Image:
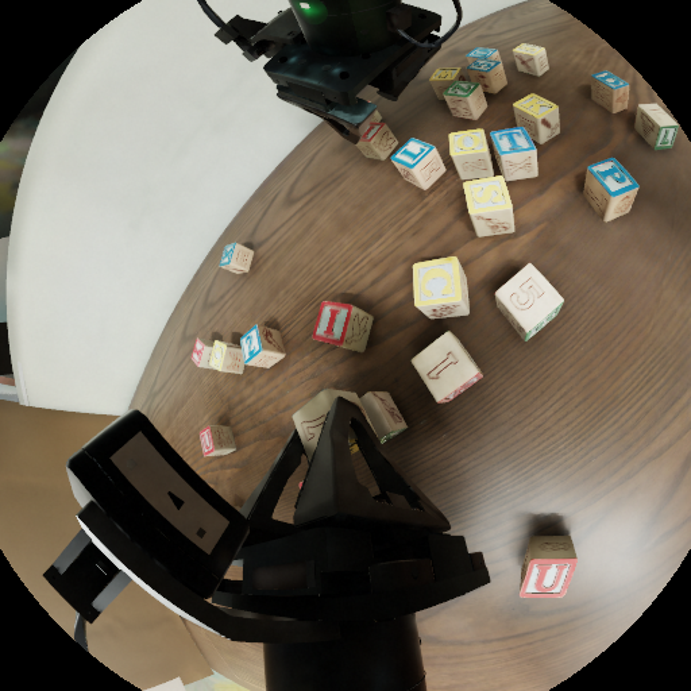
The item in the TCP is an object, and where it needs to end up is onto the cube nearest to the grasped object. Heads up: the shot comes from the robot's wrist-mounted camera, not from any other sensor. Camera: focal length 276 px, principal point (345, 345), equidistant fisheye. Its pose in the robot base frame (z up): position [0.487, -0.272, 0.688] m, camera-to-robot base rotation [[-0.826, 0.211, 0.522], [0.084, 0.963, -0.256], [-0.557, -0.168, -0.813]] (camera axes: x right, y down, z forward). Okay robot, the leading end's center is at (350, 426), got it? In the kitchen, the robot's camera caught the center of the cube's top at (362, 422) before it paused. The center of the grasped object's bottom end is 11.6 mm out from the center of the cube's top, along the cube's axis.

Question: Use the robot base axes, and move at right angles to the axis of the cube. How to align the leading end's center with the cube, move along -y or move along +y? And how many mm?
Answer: 2 mm -y
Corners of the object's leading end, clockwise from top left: (324, 417), (357, 392), (379, 436), (343, 459)
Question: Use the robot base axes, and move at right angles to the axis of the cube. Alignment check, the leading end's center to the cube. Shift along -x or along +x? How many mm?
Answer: 2 mm -x
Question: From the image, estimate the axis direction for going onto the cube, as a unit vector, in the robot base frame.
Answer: [0.00, 0.00, -1.00]
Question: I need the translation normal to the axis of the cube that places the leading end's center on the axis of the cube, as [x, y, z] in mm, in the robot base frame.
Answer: [-1.9, -1.7, 0.0]
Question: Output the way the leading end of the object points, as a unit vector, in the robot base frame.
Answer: [-0.05, 0.07, -1.00]
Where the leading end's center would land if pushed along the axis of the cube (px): (360, 425)
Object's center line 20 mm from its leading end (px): (328, 427)
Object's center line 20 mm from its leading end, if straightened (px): (330, 429)
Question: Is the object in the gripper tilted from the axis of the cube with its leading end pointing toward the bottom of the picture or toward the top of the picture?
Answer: Down
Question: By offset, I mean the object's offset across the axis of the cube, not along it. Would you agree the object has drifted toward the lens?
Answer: No
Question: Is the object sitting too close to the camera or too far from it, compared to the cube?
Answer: Too far
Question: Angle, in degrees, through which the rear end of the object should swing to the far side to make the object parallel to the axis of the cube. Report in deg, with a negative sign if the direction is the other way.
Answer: -3
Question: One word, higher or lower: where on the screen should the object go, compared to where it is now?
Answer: higher
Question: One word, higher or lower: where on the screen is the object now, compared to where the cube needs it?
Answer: lower
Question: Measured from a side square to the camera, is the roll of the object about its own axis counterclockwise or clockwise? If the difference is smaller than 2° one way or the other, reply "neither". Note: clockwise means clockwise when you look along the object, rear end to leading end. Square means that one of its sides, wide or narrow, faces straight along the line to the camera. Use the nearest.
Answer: Counterclockwise
